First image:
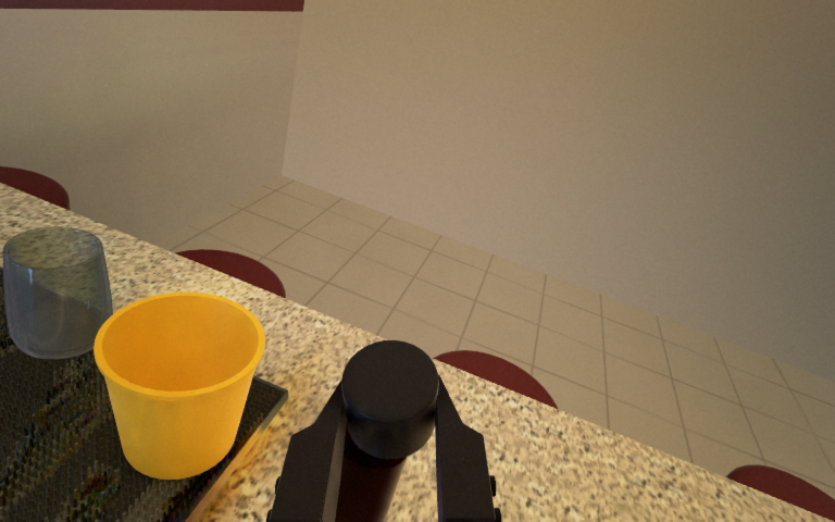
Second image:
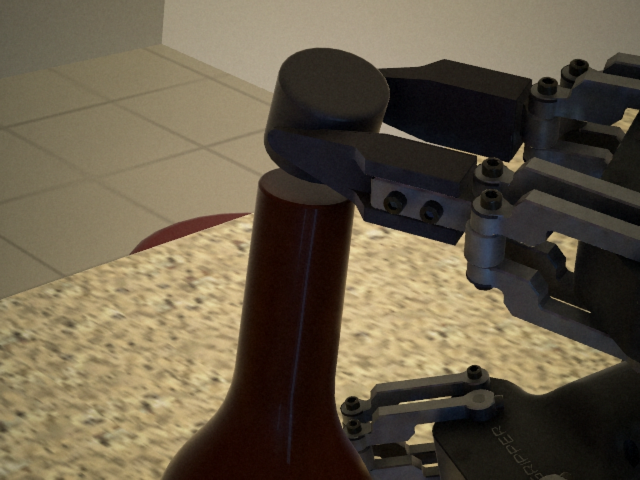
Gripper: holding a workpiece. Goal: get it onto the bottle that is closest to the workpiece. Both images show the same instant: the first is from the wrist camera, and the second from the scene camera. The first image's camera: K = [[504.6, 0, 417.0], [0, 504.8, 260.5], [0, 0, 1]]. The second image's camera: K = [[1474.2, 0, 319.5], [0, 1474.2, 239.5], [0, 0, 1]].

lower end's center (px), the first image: [391, 416]
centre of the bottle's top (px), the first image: [373, 434]
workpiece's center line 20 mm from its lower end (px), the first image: [390, 384]
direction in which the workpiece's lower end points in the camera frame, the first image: [-0.02, 0.73, 0.68]
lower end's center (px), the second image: [317, 146]
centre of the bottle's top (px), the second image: [307, 185]
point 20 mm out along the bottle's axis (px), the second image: [315, 119]
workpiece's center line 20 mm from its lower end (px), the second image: [332, 92]
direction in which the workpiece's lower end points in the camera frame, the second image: [-0.20, 0.70, 0.68]
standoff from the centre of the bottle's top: 1.04 cm
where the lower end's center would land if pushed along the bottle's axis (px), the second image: [313, 180]
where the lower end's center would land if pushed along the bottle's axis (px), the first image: [384, 436]

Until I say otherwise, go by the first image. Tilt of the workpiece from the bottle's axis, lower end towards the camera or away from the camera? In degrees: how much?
away, 15.2°

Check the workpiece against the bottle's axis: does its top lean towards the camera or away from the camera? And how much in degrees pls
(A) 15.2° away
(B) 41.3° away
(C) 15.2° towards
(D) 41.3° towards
C

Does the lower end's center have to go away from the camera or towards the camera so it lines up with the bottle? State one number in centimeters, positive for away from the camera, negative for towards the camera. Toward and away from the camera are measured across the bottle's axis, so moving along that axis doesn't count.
-0.09

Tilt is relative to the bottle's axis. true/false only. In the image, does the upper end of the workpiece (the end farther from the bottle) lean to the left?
true

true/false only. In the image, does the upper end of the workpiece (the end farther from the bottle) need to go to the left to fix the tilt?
false
